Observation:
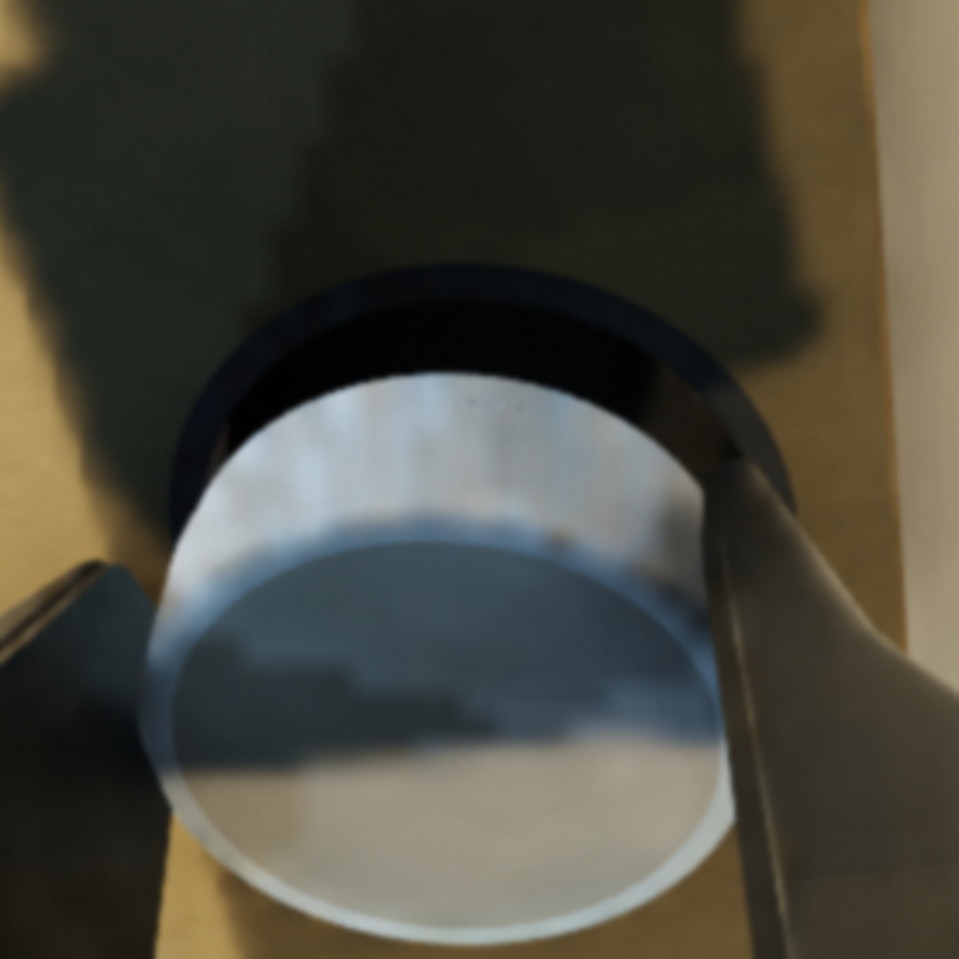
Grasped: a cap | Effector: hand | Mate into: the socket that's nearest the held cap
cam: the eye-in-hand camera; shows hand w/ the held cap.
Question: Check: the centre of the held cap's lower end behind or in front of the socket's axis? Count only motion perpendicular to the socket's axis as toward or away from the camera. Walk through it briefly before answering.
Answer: Leading end at [459, 602], socket at [478, 546]
Gap along the axis ≈ 10.5 mm
Pushed straight in, it lands at [473, 516]
Its miss has a component of 29.1 px toward the viewer
Scale that way ≈ 11.0 px/mm
Offset = 29.1 / 11.0 = 2.6 mm
Final answer: In front

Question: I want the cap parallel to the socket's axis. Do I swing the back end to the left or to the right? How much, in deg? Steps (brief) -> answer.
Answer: Leading end at [459, 602]
10 mm back along its center line: [449, 704]
If it were straight, that would be at [443, 696]
The difference has a component of 7.2 px to the right
At about 15.44 px/mm, that's 7.2 / 15.44 = 0.5 mm
Its back end leans asin(0.5 / 10) = 3° that way, so its leading end points to the left
Final answer: 3° left

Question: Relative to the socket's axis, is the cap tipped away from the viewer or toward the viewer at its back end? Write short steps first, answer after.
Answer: If it were straight, the cap would be seen about 38° from end-on
It's seen about 42° from end-on
Its back end leans 42 - 38 = 4° away from the viewer, so its leading end points toward the viewer
Final answer: Away
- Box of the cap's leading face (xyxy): [184, 375, 737, 791]
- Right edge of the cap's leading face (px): [731, 638]
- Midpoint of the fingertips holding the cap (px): [406, 557]
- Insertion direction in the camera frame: [0.10, -0.58, 0.80]
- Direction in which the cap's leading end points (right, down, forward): [0.07, -0.64, 0.76]
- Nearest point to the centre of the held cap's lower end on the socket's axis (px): [464, 633]
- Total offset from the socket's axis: 2.7 mm
